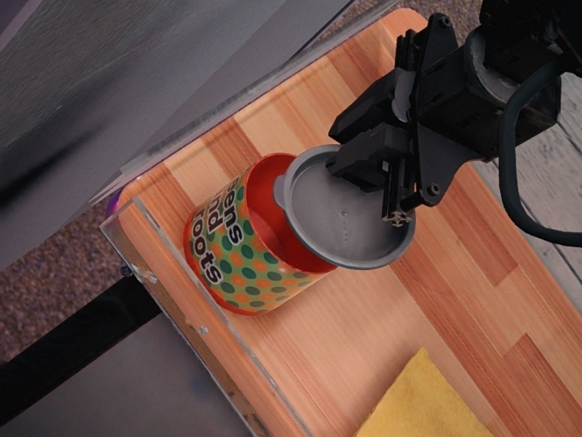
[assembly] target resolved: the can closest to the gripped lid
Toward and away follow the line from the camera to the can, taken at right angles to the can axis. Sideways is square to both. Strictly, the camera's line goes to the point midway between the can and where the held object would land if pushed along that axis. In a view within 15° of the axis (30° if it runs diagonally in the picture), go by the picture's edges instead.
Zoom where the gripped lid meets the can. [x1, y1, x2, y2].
[220, 130, 480, 390]
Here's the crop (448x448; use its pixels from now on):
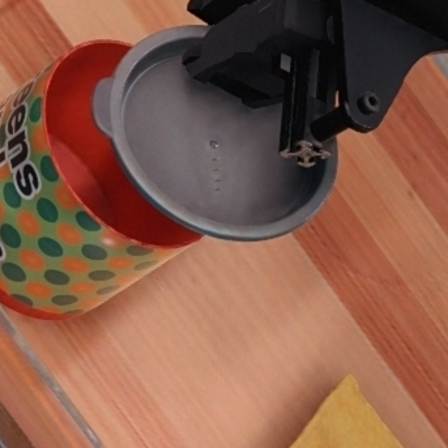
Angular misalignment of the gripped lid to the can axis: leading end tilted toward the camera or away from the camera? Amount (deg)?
away, 10.7°
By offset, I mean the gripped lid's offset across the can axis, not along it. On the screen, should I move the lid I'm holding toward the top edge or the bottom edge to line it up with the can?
top
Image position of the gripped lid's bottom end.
[215, 141]
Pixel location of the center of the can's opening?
[137, 142]
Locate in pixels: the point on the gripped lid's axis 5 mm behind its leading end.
[222, 132]
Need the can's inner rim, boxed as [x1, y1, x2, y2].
[46, 42, 224, 245]
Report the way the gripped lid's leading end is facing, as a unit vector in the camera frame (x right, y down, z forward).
[-0.34, 0.50, 0.80]
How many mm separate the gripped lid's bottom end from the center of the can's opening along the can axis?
28.8 mm
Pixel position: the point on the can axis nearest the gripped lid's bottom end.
[200, 98]
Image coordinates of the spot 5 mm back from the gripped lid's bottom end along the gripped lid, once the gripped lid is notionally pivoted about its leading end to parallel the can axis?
[226, 134]
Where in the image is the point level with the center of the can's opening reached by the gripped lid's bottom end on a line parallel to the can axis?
[151, 185]
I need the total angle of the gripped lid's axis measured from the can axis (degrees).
16.4°
